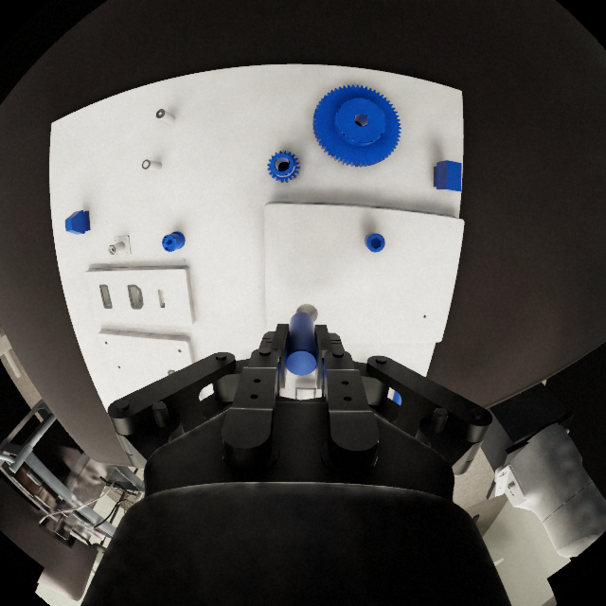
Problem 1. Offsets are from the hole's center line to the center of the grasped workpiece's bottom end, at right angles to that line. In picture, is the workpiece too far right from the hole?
No
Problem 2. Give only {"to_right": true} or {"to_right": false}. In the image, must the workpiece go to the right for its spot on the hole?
{"to_right": true}
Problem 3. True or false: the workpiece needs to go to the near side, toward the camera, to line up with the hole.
False
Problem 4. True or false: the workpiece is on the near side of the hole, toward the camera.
True
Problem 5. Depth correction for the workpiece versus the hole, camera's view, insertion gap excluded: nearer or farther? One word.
farther
